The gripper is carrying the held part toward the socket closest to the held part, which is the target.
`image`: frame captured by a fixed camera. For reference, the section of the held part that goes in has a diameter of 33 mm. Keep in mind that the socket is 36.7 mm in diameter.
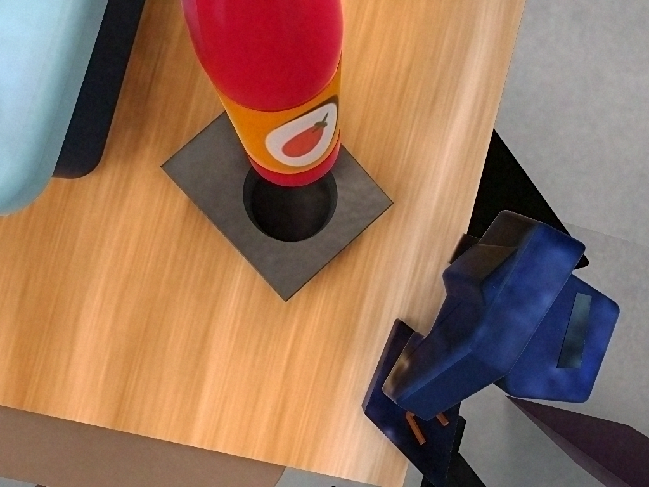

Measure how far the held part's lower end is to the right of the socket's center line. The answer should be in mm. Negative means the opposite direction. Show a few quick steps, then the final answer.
Bottom at (293, 145), socket at (290, 194)
Gap along the axis ≈ 10.9 mm
Pushed straight in, it lands at (293, 152)
Its miss has a component of 2.9 px to the right
Scale that way ≈ 2.59 px/mm
Offset = 2.9 / 2.59 = 1.1 mm
Answer: 1.1
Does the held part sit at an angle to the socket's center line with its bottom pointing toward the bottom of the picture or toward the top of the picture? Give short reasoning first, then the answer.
Bottom at (293, 145)
50 mm back along its center line: (271, 40)
If it were straight, that would be at (294, 88)
The difference has a component of 50.0 px toward the top of the picture
At about 4.42 px/mm, that's 50.0 / 4.42 = 11.3 mm
Its top leans asin(11.3 / 50) = 13° that way, so its bottom points toward the bottom of the picture
Answer: down
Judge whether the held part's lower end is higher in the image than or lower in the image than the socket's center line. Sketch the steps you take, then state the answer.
Bottom at (293, 145), socket at (290, 194)
Gap along the axis ≈ 10.9 mm
Pushed straight in, it lands at (293, 152)
Its miss has a component of 42.3 px toward the top of the picture
Scale that way ≈ 2.58 px/mm
Offset = 42.3 / 2.58 = 16.4 mm
Answer: higher
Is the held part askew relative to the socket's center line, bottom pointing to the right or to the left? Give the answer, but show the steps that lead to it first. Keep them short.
Bottom at (293, 145)
50 mm back along its center line: (271, 40)
If it were straight, that would be at (294, 88)
The difference has a component of 23.6 px to the left
At about 4.43 px/mm, that's 23.6 / 4.43 = 5.3 mm
Its top leans asin(5.3 / 50) = 6° that way, so its bottom points to the right
Answer: right
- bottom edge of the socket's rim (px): (290, 241)
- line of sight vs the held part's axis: 28°
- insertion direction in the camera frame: [-0.09, -0.01, 1.00]
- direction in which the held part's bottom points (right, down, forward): [0.02, 0.22, 0.98]
